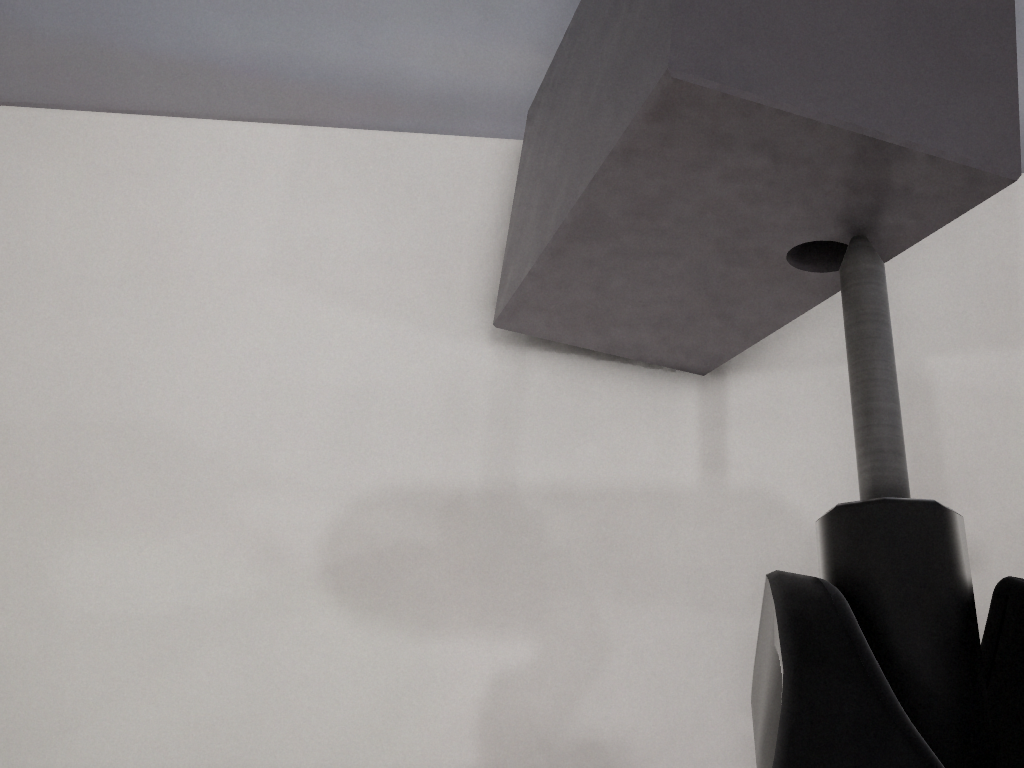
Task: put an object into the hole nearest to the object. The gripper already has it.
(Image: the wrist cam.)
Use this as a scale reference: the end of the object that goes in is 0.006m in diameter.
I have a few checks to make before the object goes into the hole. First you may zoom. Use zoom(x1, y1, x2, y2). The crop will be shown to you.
zoom(620, 130, 1000, 510)
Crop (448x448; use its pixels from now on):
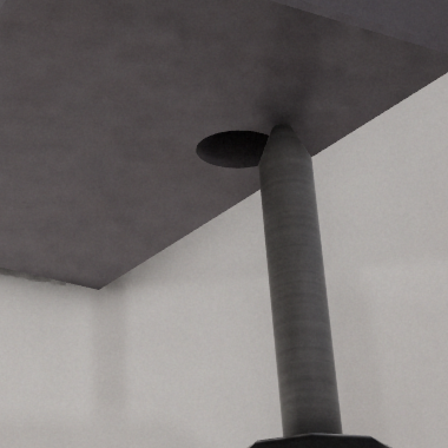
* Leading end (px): (281, 126)
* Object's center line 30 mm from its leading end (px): (305, 361)
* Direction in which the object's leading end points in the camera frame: [0.05, -0.93, 0.37]
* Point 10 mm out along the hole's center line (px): (235, 221)
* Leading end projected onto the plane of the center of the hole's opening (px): (281, 123)
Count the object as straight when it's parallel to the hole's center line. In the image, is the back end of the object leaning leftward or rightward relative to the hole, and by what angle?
Rightward, 5.9°
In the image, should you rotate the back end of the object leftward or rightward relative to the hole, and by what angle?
Leftward, 5.9°
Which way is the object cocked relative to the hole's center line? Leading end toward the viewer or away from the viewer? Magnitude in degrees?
Away, 1.4°
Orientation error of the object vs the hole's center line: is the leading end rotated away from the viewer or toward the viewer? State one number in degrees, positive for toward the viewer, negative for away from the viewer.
-1.4
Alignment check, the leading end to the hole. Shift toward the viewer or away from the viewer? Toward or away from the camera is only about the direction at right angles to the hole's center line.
Away
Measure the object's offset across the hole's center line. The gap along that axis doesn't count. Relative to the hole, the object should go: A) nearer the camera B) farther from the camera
B
